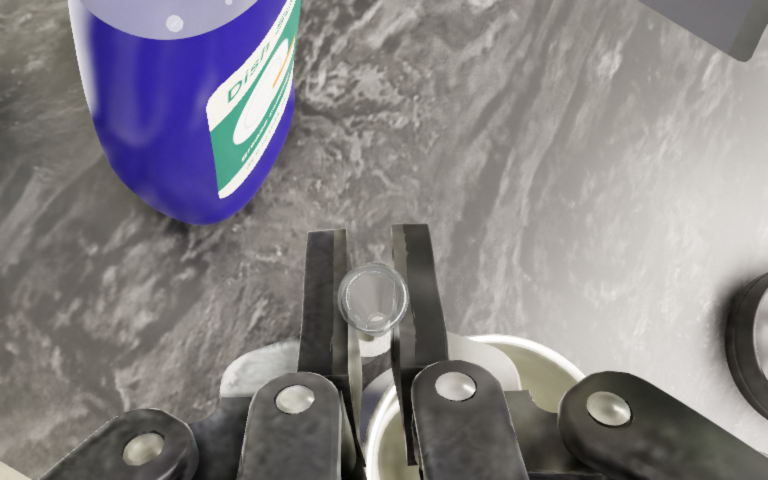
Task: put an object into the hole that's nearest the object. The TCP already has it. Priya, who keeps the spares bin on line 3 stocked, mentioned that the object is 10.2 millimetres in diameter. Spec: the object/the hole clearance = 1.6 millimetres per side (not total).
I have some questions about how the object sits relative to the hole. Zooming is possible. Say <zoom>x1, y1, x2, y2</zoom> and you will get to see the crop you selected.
<zoom>310, 280, 410, 380</zoom>
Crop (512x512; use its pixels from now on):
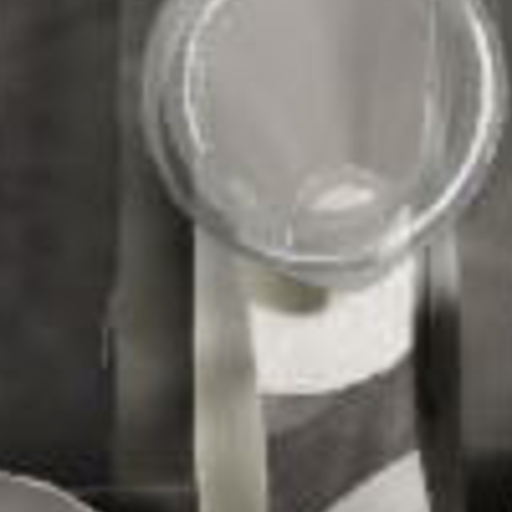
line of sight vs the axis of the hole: 11 degrees
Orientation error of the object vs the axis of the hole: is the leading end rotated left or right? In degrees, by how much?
right, 8 degrees
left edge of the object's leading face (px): [283, 227]
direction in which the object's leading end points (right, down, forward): [0.00, 0.13, 0.99]
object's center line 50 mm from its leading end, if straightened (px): [453, 130]
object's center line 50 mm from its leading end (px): [344, 215]
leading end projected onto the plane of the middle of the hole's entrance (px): [338, 236]
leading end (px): [346, 228]
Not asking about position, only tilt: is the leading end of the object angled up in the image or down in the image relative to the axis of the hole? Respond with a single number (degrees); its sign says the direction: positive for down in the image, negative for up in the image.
-7
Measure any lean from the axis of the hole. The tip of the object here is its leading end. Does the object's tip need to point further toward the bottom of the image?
Yes
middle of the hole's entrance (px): [297, 234]
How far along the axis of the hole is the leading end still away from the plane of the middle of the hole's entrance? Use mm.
Can't tell exactly from nearly end-on: about 0 to 10 mm. A look from the side would help.
